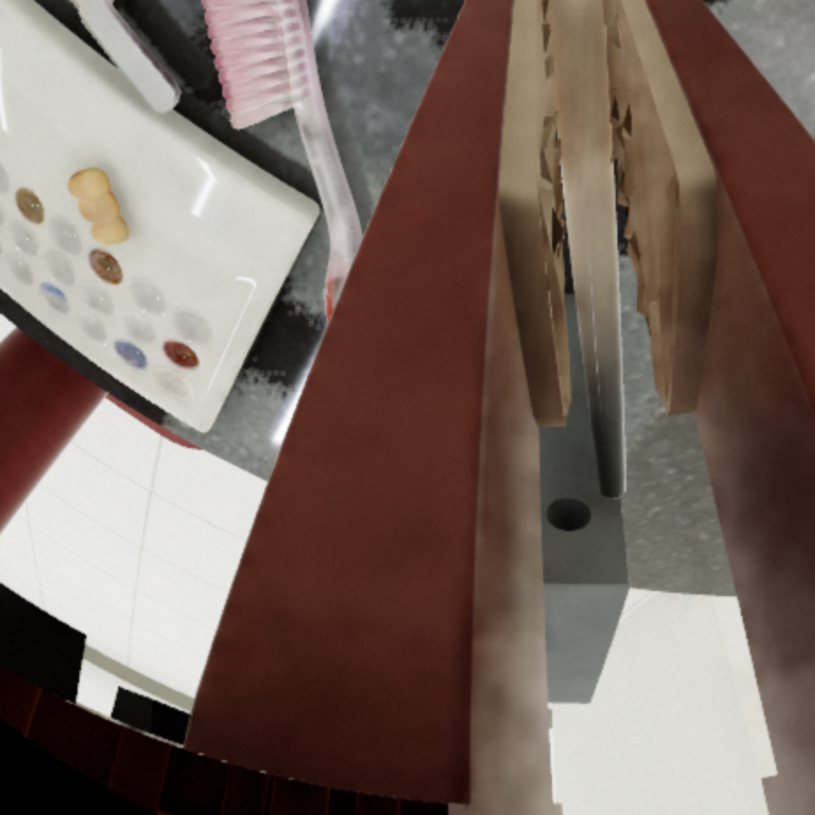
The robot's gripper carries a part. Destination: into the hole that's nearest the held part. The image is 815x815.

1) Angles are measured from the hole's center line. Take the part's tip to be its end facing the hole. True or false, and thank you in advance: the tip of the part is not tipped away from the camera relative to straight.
False
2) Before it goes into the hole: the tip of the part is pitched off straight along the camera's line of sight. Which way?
Away from the lens
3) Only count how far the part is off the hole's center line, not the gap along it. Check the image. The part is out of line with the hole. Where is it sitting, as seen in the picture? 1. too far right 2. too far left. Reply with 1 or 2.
1
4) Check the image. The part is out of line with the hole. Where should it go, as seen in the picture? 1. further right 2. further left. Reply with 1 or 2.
2
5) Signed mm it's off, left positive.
-6.2 mm
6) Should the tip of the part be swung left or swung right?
It should be swung left.
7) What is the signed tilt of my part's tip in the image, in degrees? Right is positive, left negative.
9°
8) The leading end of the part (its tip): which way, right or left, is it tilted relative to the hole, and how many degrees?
Right, 9°
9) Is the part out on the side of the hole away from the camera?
Yes
